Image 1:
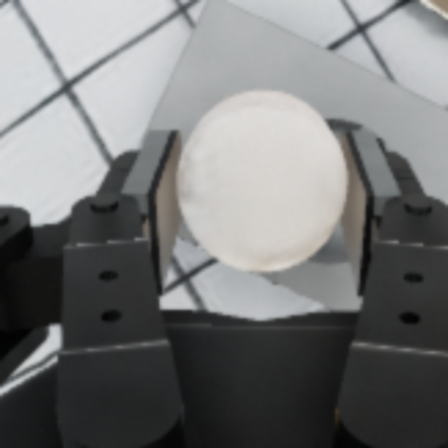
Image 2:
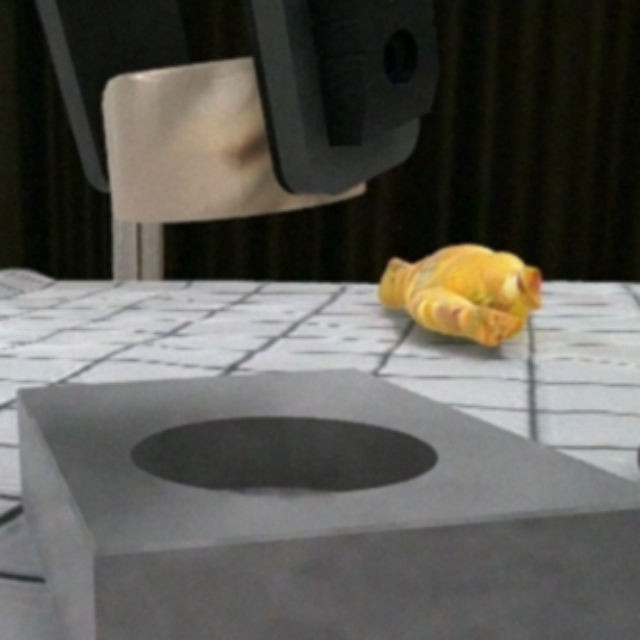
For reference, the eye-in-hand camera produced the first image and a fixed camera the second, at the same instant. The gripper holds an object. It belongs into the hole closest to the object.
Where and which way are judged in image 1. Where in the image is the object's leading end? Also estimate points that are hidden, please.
(261, 170)
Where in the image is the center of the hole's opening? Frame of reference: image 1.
(332, 192)
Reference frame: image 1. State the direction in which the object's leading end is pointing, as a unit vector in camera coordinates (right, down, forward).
[0.03, -0.17, 0.98]
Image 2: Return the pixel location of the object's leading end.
(237, 201)
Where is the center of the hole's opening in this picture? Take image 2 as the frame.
(280, 450)
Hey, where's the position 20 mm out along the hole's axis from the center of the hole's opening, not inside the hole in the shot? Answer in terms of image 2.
(283, 309)
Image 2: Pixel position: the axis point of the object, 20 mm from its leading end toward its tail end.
(228, 63)
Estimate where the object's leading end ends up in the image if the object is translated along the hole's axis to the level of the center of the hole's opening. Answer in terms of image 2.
(234, 415)
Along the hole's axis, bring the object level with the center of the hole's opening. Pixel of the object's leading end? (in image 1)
(264, 158)
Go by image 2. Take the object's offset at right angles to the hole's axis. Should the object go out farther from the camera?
No
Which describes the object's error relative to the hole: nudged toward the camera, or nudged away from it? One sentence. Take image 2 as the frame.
It's nudged away from the camera.
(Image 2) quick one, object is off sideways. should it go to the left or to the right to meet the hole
to the right
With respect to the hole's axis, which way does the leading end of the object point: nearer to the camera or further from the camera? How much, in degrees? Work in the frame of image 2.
Further, 6 degrees
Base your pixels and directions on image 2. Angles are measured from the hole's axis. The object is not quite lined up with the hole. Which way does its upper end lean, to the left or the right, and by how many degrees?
To the left, 4°
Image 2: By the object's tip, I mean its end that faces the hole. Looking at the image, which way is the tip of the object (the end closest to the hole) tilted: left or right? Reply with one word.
right
